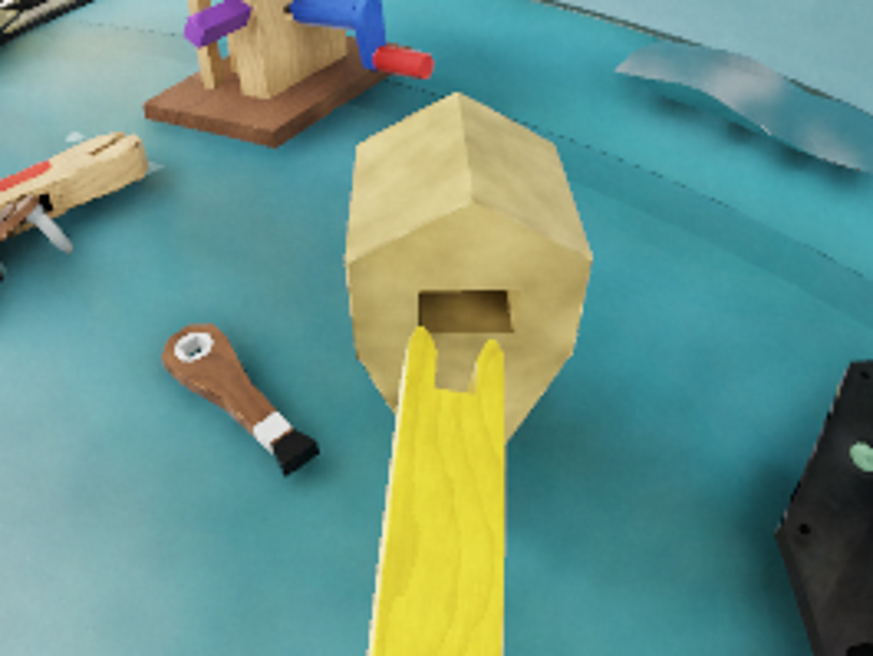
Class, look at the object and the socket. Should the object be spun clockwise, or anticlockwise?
anticlockwise
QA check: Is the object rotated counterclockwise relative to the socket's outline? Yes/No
No
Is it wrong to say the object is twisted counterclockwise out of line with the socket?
Yes
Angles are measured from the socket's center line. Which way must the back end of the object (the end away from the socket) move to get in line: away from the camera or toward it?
Away from the camera
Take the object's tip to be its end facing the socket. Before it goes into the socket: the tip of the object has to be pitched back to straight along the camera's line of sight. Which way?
Toward the lens
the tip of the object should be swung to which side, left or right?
left
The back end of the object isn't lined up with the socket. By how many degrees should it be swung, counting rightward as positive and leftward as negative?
+4.9°
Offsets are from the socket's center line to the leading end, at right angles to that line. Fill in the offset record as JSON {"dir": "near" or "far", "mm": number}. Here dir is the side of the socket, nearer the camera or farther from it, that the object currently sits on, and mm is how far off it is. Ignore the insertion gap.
{"dir": "near", "mm": 7.8}
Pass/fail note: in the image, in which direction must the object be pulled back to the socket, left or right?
Right
